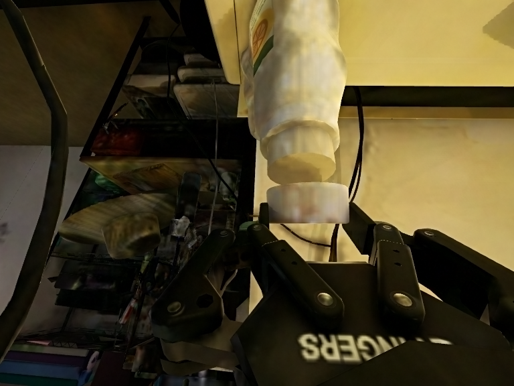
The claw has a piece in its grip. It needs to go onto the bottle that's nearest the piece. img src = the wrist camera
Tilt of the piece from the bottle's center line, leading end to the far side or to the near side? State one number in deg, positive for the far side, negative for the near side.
-15.3
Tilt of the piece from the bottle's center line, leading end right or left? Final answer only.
Right
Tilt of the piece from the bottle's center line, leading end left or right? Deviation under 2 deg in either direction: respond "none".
Right
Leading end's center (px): (305, 189)
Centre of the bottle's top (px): (300, 172)
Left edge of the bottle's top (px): (267, 175)
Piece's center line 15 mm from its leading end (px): (306, 208)
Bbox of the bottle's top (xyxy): [267, 152, 335, 186]
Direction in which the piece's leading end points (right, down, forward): [0.00, -0.99, 0.15]
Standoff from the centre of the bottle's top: 16.0 mm
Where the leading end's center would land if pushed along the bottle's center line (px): (304, 171)
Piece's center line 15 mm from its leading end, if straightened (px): (307, 207)
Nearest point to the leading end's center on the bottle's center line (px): (301, 190)
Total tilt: 15.5 deg
